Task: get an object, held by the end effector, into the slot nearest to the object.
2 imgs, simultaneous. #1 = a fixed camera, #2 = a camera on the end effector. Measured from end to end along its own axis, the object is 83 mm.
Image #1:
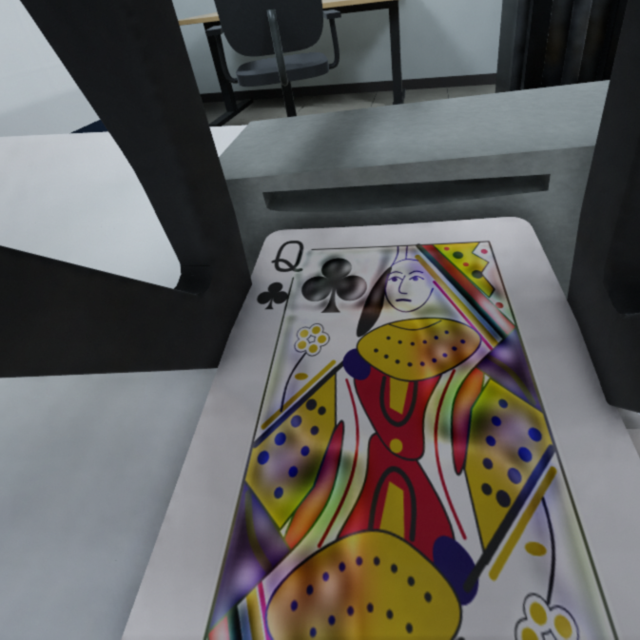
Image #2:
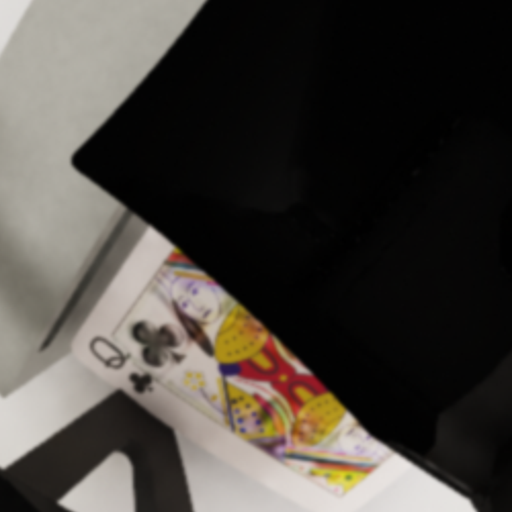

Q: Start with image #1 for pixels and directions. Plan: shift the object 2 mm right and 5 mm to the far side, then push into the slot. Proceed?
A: Not yet. That move goes the wrong way. Swing the object's back end 7° to the near side, pivoting on its leading end. Move the object 2 mm right and 5 mm to the near side. Then push it straight in.
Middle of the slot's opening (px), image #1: (399, 196)
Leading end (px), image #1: (390, 224)
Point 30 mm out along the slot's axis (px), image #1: (409, 300)
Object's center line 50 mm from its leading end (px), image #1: (399, 539)
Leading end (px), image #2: (125, 261)
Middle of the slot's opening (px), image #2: (108, 245)
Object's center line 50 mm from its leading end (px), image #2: (312, 396)
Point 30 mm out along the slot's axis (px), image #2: (228, 341)
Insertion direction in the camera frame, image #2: [-0.79, -0.60, 0.13]
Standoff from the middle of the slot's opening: 4 mm
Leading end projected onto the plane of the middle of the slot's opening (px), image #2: (112, 251)
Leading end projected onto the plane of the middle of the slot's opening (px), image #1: (390, 215)
